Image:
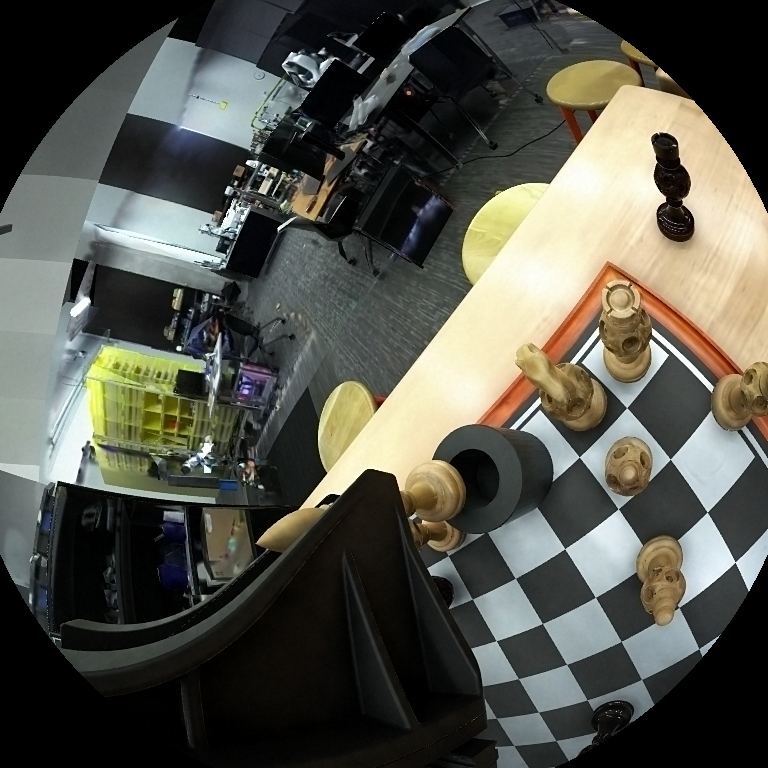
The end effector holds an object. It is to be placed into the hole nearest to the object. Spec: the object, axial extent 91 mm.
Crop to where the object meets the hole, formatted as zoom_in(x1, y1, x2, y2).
zoom_in(110, 160, 550, 600)
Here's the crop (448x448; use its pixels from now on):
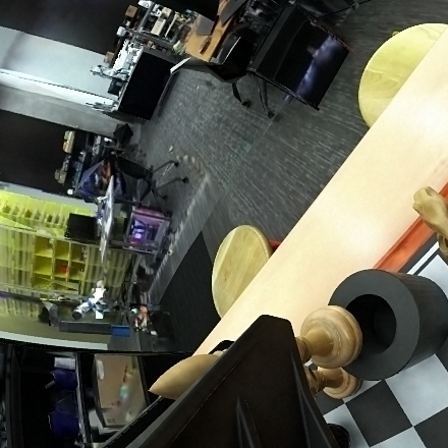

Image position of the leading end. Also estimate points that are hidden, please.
[335, 335]

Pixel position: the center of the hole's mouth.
[367, 325]

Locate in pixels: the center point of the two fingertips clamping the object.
[251, 332]

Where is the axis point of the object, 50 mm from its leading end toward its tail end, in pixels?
[255, 365]

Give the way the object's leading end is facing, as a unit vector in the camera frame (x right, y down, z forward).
[0.69, 0.06, 0.72]

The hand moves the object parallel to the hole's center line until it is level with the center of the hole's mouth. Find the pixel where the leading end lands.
[351, 333]

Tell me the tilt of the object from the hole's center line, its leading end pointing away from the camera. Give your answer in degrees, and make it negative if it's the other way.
3

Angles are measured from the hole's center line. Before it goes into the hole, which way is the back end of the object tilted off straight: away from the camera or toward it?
The back end is tilted 3° toward the camera.

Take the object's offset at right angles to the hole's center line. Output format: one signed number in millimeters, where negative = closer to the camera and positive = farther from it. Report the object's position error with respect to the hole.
10.2

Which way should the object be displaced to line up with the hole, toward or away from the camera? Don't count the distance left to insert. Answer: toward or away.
toward

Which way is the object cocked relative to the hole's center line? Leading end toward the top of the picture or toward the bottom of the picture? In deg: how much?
Up, 9°

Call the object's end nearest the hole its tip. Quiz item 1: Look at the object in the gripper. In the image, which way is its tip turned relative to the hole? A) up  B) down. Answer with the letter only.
A
